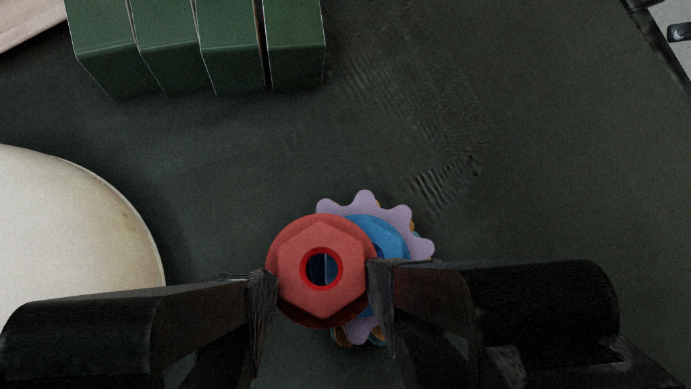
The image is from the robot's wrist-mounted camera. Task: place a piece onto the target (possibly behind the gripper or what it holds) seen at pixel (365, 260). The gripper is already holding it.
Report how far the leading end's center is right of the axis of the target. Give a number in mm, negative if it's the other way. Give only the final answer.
-14
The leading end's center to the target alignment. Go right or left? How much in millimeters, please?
14 mm right
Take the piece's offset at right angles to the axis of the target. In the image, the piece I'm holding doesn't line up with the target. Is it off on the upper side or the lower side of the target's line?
lower
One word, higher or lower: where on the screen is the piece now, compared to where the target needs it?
lower
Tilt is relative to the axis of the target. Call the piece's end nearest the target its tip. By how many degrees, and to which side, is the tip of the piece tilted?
3.4° to the right
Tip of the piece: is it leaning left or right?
Right.
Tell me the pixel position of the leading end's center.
(322, 270)
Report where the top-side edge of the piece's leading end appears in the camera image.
(322, 213)
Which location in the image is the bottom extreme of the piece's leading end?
(321, 328)
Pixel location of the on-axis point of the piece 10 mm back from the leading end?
(321, 269)
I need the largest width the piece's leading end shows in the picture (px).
115
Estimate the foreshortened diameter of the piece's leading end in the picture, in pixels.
113
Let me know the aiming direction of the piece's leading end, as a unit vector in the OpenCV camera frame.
[-0.03, 0.17, 0.98]
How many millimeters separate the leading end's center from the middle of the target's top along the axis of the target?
Unclear when looking along the axis: probably 0 to 14 mm. A side view would help.
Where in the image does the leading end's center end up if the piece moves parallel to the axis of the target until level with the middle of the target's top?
(321, 270)
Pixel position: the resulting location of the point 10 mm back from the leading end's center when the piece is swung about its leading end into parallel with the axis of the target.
(323, 266)
